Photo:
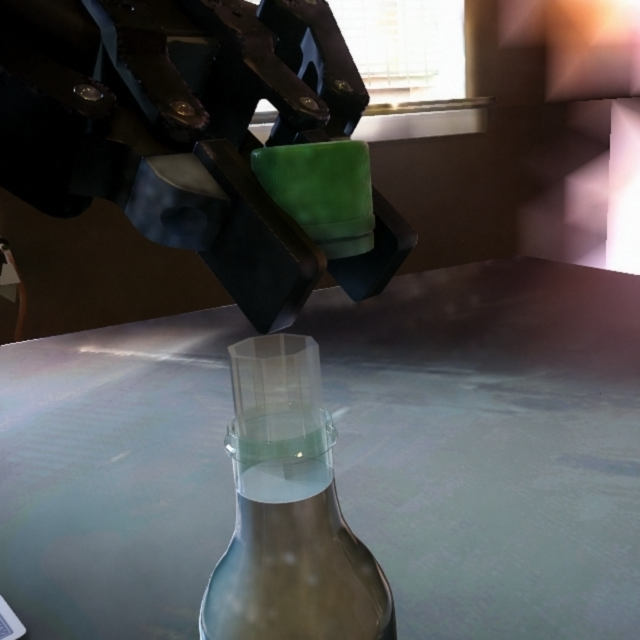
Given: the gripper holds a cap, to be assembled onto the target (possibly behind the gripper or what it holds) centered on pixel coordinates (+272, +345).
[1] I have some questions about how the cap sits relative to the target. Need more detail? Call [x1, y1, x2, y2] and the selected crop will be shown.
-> [150, 140, 470, 460]
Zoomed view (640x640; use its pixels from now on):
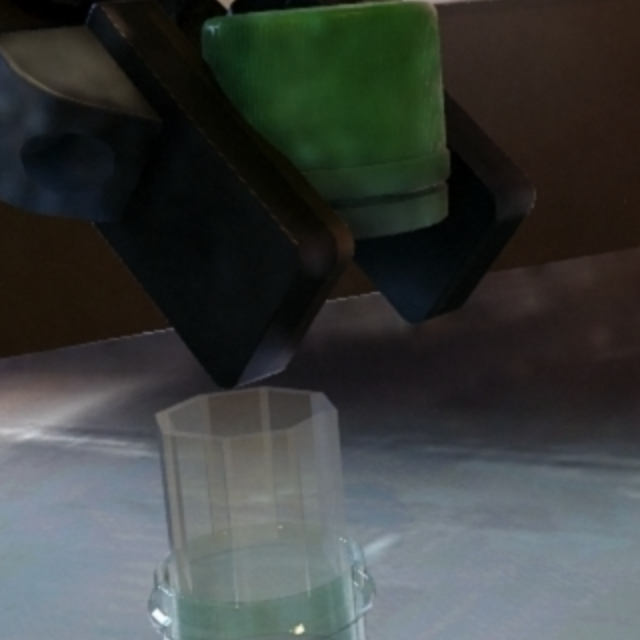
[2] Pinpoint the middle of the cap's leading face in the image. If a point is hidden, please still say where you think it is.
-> [335, 222]
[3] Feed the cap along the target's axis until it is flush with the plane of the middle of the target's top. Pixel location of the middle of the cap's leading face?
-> [347, 394]
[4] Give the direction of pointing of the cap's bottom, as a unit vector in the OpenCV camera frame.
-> [0.08, 0.96, 0.26]
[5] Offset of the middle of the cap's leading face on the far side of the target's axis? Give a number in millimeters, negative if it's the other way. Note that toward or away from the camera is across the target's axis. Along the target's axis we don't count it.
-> 3.2
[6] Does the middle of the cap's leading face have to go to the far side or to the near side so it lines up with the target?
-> near side
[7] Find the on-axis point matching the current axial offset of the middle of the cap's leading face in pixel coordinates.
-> [228, 236]
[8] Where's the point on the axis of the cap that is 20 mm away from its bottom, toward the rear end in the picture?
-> [319, 36]
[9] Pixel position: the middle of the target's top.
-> [245, 411]
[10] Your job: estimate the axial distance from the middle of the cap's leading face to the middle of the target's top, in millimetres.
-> 19.7 mm
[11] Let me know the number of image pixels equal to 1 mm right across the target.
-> 9.0
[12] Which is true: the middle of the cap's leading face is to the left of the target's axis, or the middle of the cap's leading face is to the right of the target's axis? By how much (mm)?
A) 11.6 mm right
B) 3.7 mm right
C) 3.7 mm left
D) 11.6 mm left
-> A
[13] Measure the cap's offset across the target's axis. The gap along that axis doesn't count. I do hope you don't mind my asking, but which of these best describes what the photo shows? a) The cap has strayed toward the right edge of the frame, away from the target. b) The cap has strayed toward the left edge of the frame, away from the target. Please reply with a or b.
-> a
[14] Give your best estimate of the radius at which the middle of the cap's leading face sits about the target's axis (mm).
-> 12.0 mm
